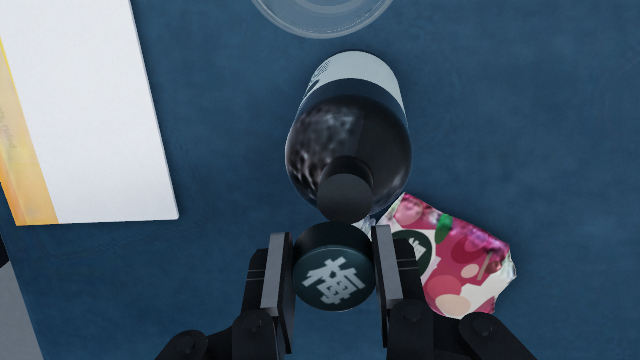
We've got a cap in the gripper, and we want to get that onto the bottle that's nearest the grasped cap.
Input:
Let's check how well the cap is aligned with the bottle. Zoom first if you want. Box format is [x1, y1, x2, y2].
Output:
[220, 140, 410, 330]
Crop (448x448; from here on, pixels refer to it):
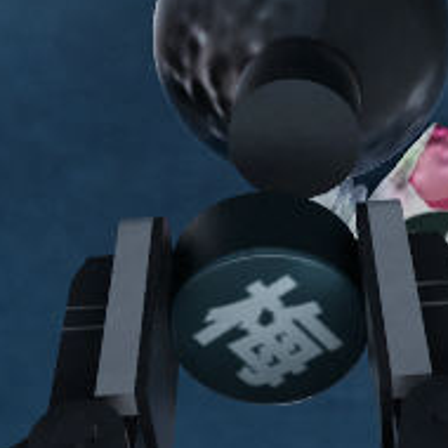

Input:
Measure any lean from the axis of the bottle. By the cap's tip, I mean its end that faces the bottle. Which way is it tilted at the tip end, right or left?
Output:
left

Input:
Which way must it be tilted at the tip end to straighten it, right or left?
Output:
right

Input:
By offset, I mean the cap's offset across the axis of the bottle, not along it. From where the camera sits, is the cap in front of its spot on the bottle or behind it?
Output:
behind

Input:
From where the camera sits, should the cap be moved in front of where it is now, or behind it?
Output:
in front

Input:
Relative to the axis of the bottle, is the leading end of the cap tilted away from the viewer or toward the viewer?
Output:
Toward

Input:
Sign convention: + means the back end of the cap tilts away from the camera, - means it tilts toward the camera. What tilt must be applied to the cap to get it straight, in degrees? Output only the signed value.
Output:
-6

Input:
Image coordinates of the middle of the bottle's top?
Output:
x=293, y=140

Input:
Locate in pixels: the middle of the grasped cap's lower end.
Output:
x=267, y=268

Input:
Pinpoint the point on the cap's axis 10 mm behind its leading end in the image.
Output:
x=267, y=310

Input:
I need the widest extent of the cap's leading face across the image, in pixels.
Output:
191

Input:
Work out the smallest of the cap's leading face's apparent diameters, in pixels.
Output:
151

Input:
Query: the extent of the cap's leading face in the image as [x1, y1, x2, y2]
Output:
[171, 190, 362, 341]

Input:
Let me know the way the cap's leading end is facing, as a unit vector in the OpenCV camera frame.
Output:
[0.01, -0.50, 0.86]

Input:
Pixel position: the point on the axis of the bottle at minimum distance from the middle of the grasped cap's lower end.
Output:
x=284, y=238

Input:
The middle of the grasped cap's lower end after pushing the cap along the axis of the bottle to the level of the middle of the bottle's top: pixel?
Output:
x=278, y=167

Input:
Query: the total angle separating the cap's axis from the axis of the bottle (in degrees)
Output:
8
